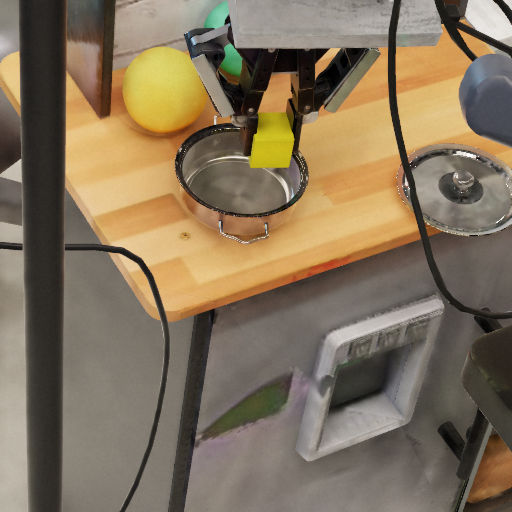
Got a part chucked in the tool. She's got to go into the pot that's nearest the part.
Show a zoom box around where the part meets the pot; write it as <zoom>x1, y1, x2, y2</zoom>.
<zoom>140, 0, 440, 300</zoom>
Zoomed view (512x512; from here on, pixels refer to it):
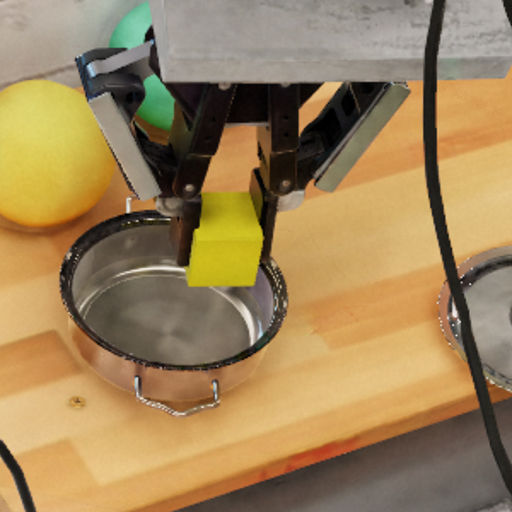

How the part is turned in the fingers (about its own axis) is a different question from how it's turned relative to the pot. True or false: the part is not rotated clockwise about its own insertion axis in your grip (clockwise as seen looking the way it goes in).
False

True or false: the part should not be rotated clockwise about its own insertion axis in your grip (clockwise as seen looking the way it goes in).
True

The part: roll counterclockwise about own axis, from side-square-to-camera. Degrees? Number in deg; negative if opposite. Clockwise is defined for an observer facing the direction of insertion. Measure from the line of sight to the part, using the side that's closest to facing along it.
+15

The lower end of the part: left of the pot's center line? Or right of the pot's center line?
right

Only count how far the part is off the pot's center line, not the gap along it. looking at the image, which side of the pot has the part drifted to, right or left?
right

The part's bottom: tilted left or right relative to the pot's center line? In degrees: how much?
0 degrees

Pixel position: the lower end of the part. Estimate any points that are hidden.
(216, 263)

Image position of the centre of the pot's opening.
(174, 287)

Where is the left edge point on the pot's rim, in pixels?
(64, 270)

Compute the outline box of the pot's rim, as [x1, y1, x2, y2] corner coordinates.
[64, 212, 283, 367]

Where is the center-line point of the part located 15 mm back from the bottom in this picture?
(220, 238)

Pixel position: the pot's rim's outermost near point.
(161, 365)

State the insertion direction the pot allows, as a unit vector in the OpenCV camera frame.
[-0.12, 0.68, 0.72]

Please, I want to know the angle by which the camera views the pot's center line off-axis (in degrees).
46

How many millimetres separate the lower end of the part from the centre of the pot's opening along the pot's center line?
19 mm

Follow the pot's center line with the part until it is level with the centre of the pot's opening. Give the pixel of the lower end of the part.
(211, 294)
